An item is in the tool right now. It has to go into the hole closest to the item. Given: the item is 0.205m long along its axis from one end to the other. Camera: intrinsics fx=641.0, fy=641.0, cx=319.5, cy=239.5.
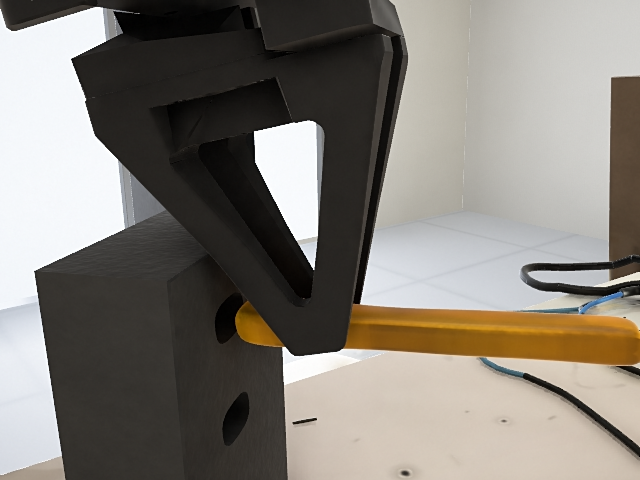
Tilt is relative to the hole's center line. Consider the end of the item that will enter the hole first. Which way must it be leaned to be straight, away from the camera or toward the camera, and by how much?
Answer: Away from the camera, 3°
